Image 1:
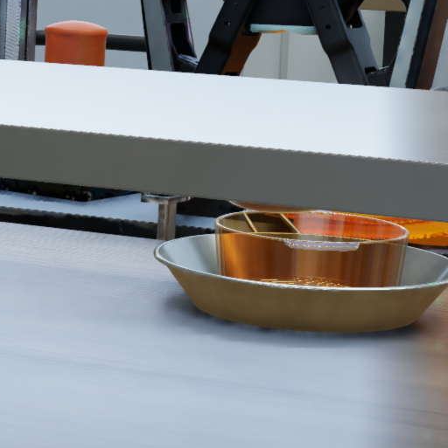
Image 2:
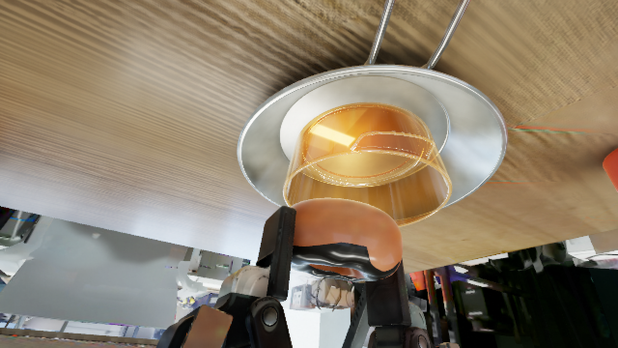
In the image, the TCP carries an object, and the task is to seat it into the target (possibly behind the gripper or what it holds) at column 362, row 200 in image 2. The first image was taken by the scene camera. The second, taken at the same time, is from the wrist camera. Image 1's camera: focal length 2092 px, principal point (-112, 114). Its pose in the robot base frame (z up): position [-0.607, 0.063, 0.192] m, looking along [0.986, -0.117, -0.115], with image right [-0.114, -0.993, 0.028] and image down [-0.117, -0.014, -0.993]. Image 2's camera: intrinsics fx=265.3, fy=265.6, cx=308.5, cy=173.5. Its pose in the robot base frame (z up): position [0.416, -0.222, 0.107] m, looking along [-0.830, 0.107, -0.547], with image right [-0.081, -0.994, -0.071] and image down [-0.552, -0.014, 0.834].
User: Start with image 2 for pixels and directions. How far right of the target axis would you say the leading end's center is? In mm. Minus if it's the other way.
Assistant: -12.5

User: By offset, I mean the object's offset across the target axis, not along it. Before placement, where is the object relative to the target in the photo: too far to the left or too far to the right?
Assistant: It's too far to the left.

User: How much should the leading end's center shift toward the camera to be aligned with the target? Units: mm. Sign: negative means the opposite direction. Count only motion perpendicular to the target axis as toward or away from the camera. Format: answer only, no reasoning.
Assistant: -5.4

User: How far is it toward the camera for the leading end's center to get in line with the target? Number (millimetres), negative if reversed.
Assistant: -5.4

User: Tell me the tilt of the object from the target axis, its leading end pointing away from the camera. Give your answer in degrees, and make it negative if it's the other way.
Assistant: -6

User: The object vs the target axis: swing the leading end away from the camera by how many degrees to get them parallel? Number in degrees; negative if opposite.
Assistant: 6

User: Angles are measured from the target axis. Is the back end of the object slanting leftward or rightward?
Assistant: It slants leftward.

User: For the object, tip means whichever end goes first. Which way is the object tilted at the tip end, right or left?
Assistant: Right
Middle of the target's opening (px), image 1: (311, 225)
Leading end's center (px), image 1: (281, 201)
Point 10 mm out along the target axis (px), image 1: (312, 203)
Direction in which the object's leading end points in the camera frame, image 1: [0.02, 0.97, 0.23]
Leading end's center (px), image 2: (338, 213)
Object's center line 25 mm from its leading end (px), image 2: (334, 265)
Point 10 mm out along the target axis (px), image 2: (363, 218)
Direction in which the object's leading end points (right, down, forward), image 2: [0.12, -0.89, 0.44]
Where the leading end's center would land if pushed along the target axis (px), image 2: (338, 196)
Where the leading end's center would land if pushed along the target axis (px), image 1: (280, 223)

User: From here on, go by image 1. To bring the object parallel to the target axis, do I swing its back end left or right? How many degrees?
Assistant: Right, 1°
